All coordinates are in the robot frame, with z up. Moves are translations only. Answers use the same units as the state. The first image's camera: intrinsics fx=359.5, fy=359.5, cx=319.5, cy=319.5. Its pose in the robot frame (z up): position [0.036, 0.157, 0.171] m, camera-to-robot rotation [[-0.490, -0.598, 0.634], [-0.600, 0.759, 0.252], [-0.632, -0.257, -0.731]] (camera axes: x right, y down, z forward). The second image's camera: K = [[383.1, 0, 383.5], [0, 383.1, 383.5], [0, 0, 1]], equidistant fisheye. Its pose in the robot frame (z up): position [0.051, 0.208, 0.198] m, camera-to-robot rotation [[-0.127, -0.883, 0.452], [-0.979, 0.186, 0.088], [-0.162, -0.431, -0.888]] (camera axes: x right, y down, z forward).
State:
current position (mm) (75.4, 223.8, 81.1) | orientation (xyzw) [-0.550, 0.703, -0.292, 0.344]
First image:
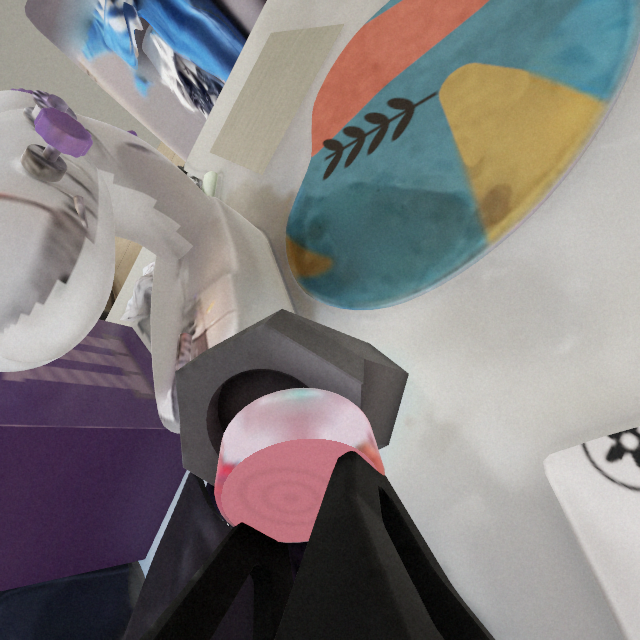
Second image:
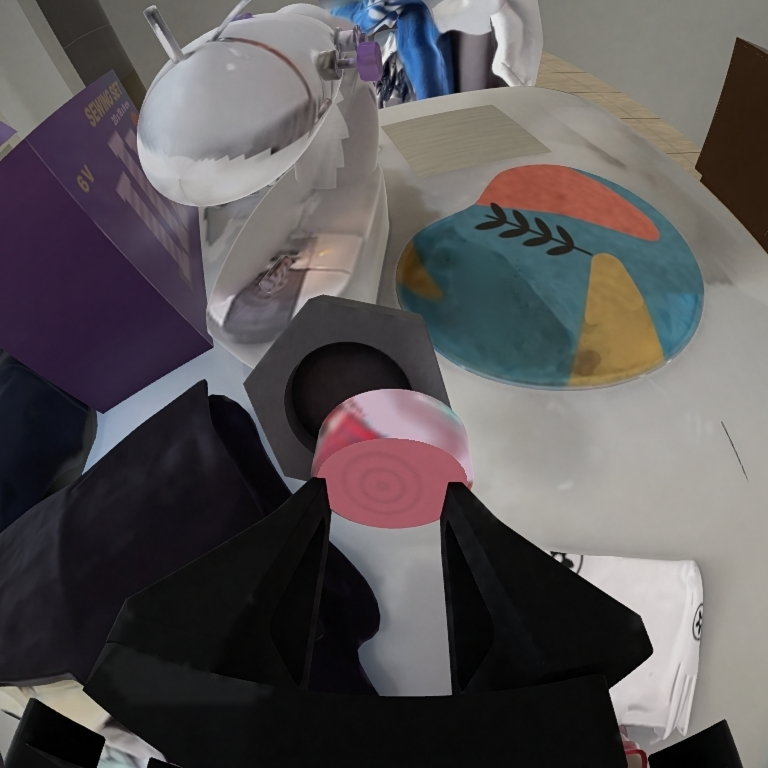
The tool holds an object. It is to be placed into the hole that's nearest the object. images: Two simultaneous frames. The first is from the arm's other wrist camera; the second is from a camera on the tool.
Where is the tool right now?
(75.4, 223.8, 81.1)
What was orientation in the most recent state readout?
[-0.550, 0.703, -0.292, 0.344]
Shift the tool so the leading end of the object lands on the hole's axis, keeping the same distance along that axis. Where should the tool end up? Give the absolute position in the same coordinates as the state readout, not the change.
(81.6, 238.8, 86.9)
